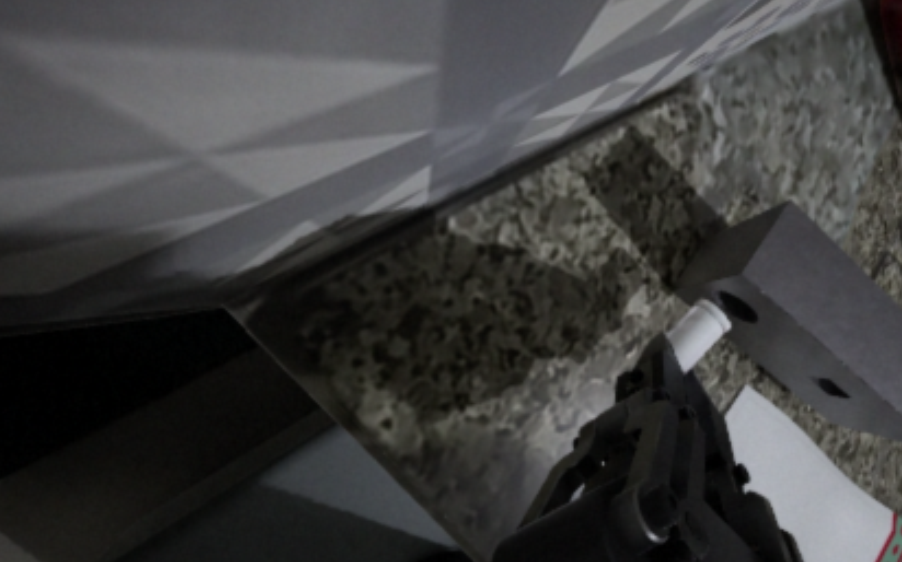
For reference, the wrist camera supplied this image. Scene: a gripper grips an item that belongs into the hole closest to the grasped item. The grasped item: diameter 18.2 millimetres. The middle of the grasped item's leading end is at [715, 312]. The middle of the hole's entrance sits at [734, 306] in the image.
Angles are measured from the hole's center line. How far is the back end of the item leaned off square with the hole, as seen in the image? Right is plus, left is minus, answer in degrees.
-9.7°
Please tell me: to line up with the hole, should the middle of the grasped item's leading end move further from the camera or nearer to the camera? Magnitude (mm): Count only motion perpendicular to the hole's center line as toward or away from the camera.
Unclear from this view: somewhere between 8.0 mm nearer and 4.0 mm further. A closer look or another angle would help.
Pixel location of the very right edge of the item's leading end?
[731, 327]
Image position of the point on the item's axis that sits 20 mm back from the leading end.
[683, 345]
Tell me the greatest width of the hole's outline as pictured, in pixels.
54 px
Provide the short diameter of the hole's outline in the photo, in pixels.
18 px
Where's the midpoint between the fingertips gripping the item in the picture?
[669, 348]
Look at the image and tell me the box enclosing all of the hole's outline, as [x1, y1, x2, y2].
[712, 290, 758, 322]
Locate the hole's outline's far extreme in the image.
[729, 313]
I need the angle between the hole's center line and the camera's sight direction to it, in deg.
70.3°
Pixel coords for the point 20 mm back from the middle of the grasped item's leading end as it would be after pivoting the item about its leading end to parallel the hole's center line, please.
[690, 350]
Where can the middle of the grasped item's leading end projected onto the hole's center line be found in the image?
[726, 319]
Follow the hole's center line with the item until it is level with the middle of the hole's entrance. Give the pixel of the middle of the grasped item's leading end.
[723, 300]
